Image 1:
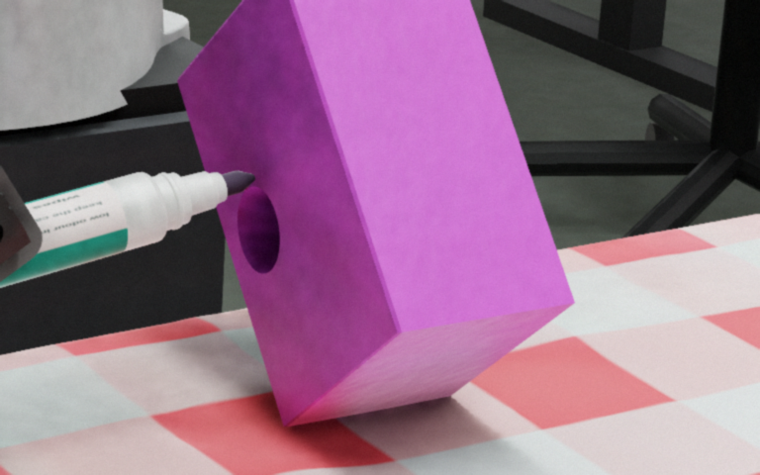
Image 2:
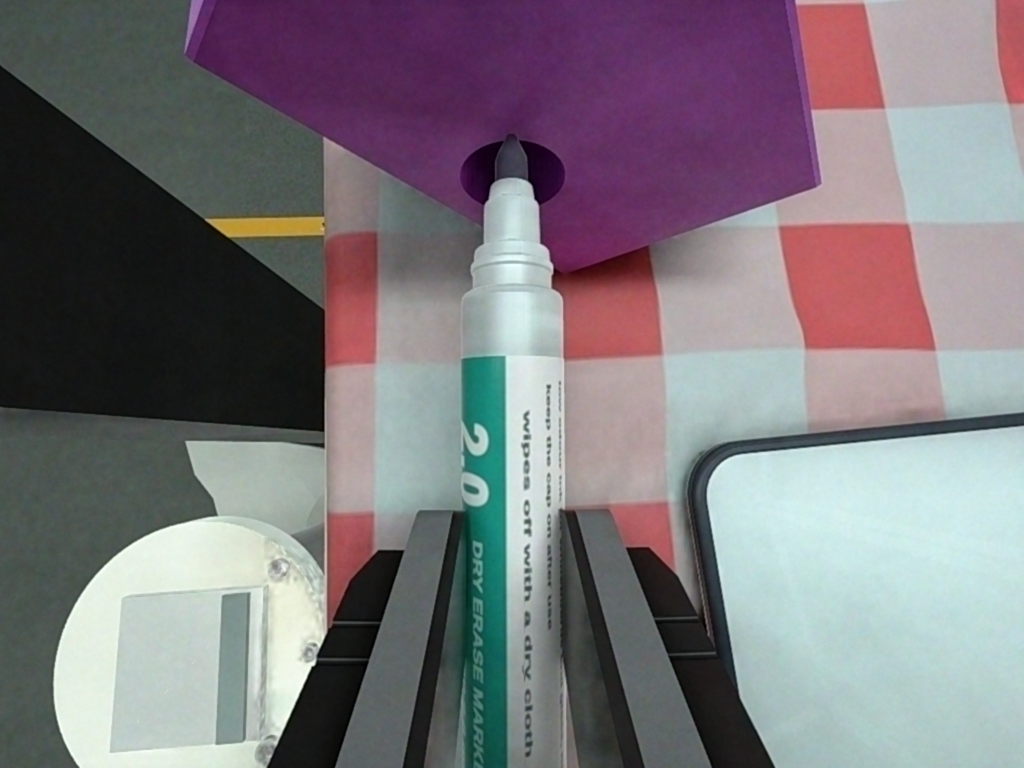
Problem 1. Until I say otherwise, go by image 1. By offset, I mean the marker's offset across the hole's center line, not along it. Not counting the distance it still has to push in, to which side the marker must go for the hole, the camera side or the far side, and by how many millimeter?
To the far side, 4.4 mm.

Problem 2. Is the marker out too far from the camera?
No

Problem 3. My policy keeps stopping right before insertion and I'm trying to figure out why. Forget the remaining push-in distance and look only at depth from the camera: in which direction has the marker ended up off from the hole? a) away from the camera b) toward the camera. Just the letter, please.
b

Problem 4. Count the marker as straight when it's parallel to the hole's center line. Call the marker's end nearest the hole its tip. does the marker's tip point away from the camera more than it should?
no

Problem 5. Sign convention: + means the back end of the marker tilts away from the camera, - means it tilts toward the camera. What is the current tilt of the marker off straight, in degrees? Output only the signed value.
+3.3

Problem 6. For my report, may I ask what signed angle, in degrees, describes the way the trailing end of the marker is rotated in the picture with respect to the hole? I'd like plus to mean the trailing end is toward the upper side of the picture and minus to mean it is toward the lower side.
-7.6°

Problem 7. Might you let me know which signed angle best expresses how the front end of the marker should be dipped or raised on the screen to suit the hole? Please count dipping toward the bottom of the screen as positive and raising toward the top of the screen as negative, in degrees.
+7.6°

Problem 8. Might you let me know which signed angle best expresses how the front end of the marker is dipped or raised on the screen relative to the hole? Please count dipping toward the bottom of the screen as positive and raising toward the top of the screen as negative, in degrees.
-7.6°

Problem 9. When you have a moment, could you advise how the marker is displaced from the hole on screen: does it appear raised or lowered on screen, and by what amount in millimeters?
Raised, 12.2 mm

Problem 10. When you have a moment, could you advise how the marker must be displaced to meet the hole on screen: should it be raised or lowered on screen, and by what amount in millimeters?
Lowered, 12.2 mm
